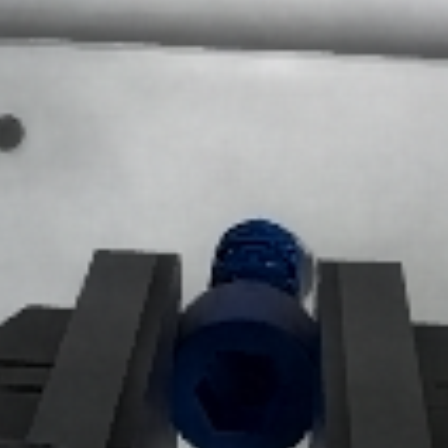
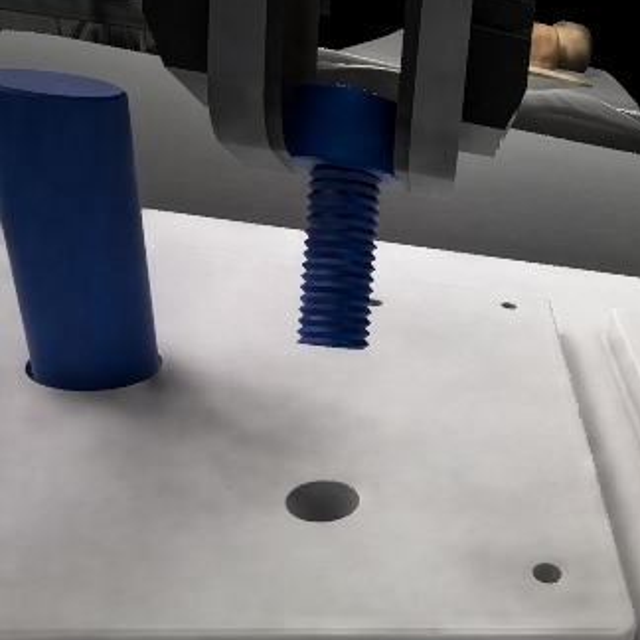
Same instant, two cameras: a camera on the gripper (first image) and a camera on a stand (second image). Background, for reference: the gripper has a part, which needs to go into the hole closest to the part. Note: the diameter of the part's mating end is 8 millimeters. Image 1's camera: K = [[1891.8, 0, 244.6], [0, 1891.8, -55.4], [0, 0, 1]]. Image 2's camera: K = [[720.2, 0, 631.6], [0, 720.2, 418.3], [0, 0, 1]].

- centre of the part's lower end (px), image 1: x=257, y=259
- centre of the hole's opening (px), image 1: x=270, y=271
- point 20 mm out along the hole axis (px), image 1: x=268, y=262
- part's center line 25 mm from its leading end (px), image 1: x=243, y=375
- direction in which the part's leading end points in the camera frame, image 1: [0.05, -0.21, 0.98]
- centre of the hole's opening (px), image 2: x=323, y=500
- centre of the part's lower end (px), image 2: x=333, y=346
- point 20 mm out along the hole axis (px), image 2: x=324, y=367
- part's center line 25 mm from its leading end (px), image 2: x=349, y=131
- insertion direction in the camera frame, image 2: [-0.21, 0.85, 0.48]
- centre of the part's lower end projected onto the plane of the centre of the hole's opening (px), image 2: x=331, y=500
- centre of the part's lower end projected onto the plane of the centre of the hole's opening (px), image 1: x=261, y=270

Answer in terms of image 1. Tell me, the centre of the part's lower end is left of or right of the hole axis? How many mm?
left, 1.0 mm

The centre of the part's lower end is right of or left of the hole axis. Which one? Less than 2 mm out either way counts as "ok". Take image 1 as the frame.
ok

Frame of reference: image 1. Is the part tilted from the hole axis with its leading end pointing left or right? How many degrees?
right, 2 degrees

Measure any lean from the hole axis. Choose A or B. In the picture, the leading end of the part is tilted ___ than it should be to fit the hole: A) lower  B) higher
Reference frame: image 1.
B

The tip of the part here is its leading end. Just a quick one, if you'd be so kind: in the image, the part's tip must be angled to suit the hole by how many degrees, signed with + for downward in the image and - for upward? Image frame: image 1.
+24°

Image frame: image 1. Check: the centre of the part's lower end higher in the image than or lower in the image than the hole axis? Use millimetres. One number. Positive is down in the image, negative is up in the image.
-0.1
